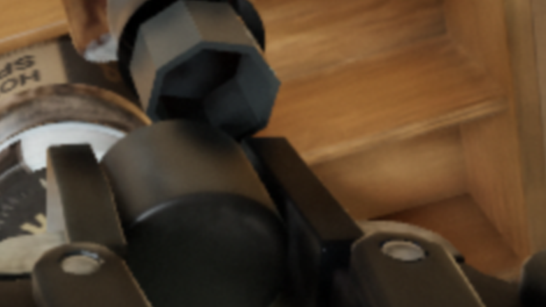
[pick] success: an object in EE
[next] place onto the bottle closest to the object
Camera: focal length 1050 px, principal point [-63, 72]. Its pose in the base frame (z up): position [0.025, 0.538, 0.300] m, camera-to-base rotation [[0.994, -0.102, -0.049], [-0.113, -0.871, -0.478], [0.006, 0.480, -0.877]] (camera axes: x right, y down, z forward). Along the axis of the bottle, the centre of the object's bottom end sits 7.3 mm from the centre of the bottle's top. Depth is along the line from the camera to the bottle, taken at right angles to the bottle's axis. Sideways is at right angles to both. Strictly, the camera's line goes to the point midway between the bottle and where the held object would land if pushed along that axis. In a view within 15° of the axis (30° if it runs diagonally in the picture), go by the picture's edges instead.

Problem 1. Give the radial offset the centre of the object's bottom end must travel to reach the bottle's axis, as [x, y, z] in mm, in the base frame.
[8.4, 11.4, 0.0]

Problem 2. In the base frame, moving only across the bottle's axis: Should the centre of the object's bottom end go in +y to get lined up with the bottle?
yes

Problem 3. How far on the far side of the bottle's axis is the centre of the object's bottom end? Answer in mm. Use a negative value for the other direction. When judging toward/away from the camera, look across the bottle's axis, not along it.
8.2

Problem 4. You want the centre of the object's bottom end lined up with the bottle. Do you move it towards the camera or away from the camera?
towards

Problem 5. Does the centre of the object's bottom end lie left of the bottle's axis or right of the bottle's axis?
left

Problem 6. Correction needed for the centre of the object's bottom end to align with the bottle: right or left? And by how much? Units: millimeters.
11.5 mm right

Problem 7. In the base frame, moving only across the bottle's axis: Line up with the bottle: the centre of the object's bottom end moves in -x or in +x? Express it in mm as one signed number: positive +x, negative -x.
8.4

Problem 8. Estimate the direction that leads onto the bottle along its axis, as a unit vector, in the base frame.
[0.00, 0.00, -1.00]

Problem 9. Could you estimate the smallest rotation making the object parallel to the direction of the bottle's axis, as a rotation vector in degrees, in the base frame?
[0, -1, 0]

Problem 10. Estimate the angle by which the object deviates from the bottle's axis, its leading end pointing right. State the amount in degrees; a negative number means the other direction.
-1

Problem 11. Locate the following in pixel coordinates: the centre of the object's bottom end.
[169, 188]

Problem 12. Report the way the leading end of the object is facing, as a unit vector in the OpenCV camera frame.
[-0.02, -0.49, 0.87]

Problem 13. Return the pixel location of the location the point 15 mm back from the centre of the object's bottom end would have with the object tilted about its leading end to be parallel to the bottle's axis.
[190, 246]

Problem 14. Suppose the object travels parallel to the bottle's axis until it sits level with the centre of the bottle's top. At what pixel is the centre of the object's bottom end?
[161, 162]

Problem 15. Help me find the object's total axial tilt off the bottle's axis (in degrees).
1
